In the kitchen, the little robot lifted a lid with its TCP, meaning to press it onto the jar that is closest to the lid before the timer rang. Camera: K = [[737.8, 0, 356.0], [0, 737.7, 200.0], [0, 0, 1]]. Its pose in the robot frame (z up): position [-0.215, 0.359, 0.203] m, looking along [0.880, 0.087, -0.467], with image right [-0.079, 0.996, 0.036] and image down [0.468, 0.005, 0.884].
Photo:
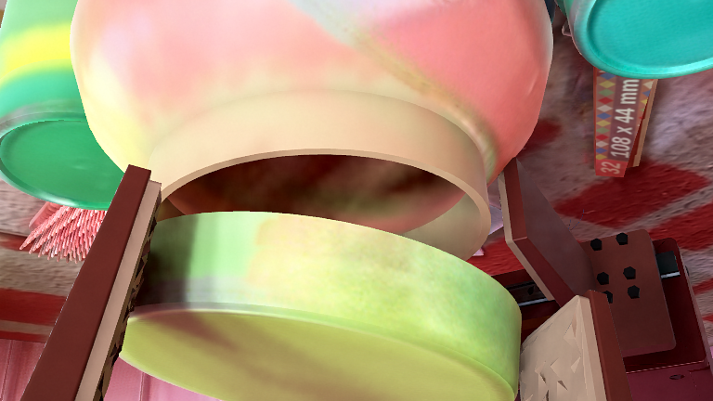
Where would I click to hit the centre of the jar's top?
(318, 239)
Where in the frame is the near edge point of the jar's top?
(317, 147)
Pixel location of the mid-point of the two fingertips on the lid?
(361, 275)
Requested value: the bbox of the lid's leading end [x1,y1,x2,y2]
[119, 211, 521, 364]
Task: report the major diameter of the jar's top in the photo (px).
351
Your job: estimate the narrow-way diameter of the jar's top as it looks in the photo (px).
151
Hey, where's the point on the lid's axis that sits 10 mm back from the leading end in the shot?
(310, 349)
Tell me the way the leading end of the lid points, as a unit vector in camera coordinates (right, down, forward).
[0.14, -0.88, 0.46]
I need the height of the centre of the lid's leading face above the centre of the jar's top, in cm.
1.70
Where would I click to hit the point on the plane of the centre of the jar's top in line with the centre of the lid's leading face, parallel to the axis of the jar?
(317, 231)
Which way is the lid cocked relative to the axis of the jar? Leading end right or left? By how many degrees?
10 deg right
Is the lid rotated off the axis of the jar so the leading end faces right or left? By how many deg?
10 deg right
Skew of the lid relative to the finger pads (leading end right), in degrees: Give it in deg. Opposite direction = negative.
0
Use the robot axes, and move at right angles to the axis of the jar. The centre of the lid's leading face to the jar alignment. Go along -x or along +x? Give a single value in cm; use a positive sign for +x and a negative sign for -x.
0.40
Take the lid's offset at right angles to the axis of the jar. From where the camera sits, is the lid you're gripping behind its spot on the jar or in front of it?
In front
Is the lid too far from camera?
No
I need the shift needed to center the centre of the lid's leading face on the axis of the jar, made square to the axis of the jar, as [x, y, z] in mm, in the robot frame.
[4.0, 0.3, 0.0]
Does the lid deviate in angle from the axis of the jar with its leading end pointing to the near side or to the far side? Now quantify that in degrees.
1 deg to the near side
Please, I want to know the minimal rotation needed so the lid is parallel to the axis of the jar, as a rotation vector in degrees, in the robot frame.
[-10, -1, 0]
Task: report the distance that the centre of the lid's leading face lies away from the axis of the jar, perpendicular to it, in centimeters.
0.40
